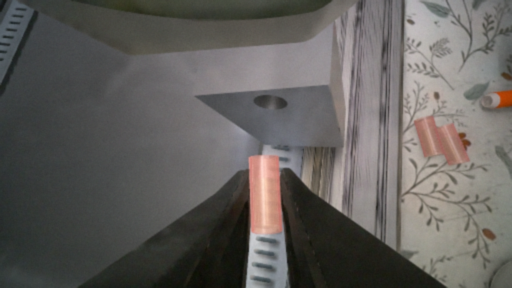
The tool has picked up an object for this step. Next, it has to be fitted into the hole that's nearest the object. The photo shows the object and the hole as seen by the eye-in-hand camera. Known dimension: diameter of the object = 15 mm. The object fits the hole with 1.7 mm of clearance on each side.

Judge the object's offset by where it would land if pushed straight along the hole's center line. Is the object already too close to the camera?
Yes
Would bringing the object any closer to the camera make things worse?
Yes
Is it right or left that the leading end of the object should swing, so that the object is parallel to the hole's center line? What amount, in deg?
right, 10°
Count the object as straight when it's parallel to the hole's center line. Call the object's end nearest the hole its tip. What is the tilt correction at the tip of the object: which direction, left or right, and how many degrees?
Right, 10°
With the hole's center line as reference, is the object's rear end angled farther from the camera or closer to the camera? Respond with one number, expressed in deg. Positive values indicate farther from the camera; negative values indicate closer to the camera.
+3
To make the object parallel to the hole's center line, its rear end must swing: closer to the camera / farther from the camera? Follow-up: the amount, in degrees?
closer, 3°
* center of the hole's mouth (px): (270, 102)
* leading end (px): (263, 156)
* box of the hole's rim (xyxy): [253, 95, 287, 109]
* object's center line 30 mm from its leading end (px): (266, 219)
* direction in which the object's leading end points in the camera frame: [-0.03, -0.98, 0.17]
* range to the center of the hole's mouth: 12.1 cm
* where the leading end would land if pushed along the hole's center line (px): (270, 101)
